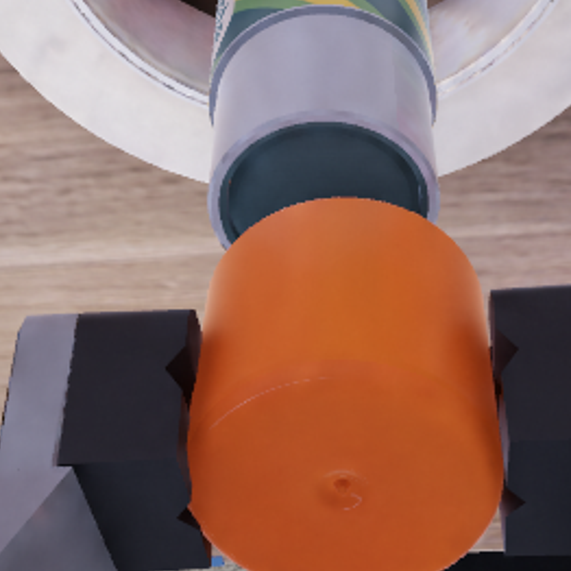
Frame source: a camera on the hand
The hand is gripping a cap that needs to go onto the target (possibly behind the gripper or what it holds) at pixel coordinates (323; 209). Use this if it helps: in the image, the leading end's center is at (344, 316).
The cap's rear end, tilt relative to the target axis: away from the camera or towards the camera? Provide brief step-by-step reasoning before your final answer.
Leading end at (344, 316)
20 mm back along its center line: (342, 456)
If it were straight, that would be at (348, 477)
The difference has a component of 19.5 px towards the camera
At about 7.69 px/mm, that's 19.5 / 7.69 = 2.5 mm
Its rear end leans asin(2.5 / 20) = 7° that way, so its leading end points away from the camera
So: Towards
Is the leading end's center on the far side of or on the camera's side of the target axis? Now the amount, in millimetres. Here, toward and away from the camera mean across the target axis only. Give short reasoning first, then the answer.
Leading end at (344, 316), target at (323, 209)
Gap along the axis ≈ 16.5 mm
Pushed straight on, it lands at (342, 208)
Its miss has a component of 0.5 px towards the camera
Scale that way ≈ 7.49 px/mm
Offset = 0.5 / 7.49 = 0.1 mm
So: Camera's side, 0.1 mm
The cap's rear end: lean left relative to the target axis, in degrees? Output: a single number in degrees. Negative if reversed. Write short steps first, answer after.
Leading end at (344, 316)
20 mm back along its center line: (342, 456)
If it were straight, that would be at (348, 477)
The difference has a component of 5.4 px left
At about 11.84 px/mm, that's 5.4 / 11.84 = 0.5 mm
Its rear end leans asin(0.5 / 20) = 1° that way, so its leading end points right
So: 1
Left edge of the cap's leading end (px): (206, 316)
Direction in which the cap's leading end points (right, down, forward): [0.03, -0.60, 0.80]
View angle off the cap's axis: 36°
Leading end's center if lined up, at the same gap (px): (324, 317)
